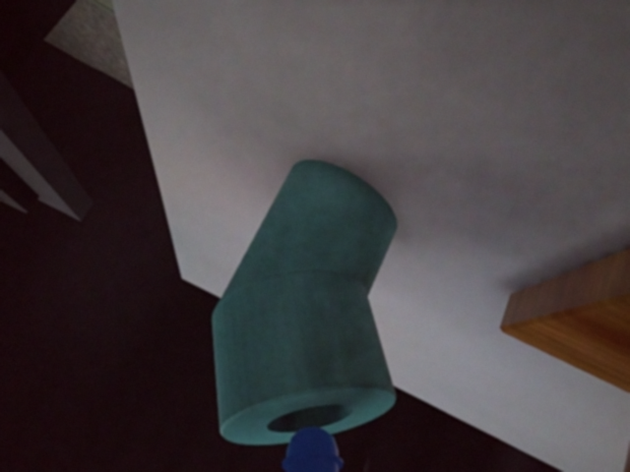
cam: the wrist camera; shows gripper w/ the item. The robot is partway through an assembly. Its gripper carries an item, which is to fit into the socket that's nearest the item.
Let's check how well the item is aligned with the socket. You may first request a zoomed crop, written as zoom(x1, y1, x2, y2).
zoom(230, 312, 390, 472)
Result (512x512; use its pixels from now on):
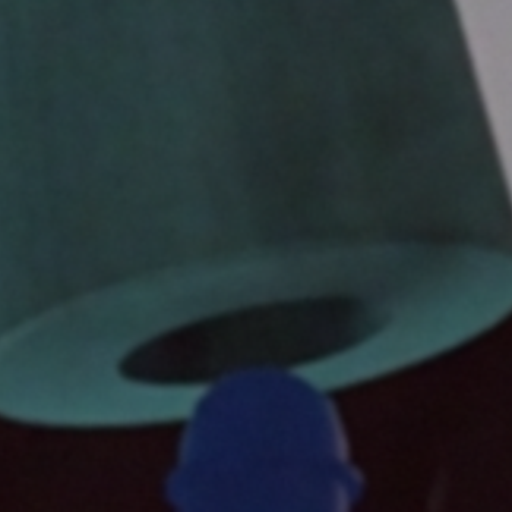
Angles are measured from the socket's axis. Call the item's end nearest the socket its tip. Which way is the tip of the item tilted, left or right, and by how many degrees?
Right, 9 degrees
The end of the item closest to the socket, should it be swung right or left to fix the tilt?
It should be swung left.
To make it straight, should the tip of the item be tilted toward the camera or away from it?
The tip should be tilted 10° toward the camera.
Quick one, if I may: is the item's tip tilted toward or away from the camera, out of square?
Away
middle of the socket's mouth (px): [257, 343]
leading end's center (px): [262, 388]
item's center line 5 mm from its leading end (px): [263, 463]
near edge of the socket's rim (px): [251, 306]
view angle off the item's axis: 68 degrees
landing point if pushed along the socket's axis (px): [254, 343]
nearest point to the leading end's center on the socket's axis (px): [265, 388]
